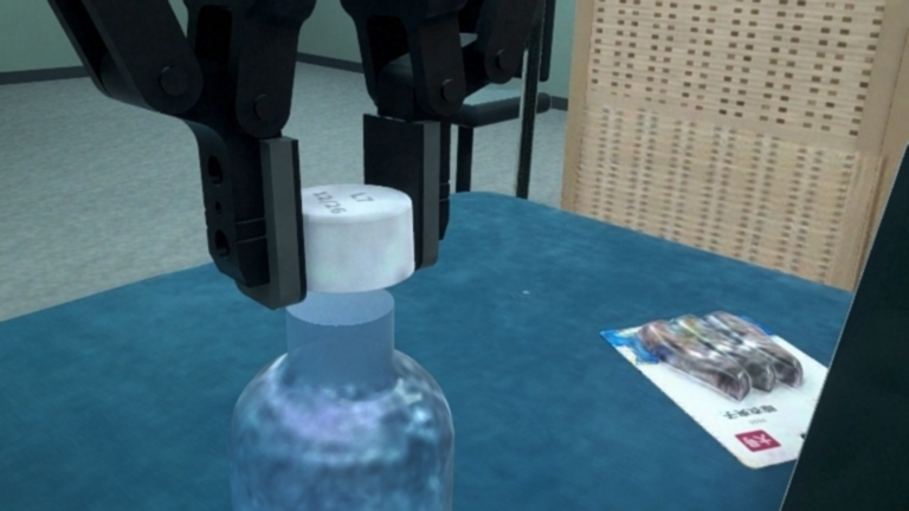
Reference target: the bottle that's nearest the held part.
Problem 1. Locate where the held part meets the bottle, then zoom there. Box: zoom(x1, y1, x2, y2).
zoom(200, 140, 440, 380)
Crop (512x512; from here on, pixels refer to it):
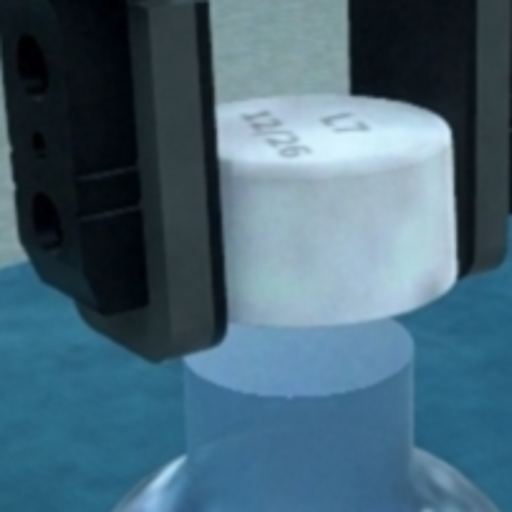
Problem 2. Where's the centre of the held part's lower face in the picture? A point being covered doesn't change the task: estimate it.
(313, 277)
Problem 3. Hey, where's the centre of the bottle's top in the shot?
(298, 345)
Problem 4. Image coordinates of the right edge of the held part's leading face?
(456, 271)
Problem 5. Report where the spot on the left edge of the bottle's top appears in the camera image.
(180, 347)
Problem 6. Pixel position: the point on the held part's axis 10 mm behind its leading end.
(310, 191)
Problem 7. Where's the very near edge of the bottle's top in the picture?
(298, 397)
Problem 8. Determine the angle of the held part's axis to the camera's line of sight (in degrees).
71
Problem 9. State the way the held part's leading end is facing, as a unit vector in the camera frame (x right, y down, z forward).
[0.00, 0.95, 0.32]
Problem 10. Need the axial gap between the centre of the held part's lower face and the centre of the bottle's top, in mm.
8.2
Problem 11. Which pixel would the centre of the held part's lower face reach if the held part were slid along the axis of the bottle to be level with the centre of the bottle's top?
(314, 344)
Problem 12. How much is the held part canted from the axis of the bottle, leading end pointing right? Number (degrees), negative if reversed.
2
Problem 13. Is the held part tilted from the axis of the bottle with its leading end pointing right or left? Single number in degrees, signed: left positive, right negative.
-2
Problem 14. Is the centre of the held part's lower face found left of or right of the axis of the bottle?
Right
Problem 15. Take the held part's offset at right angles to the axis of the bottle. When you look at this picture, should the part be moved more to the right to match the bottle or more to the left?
left
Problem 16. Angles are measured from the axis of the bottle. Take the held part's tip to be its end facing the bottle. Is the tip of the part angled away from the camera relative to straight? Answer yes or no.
no
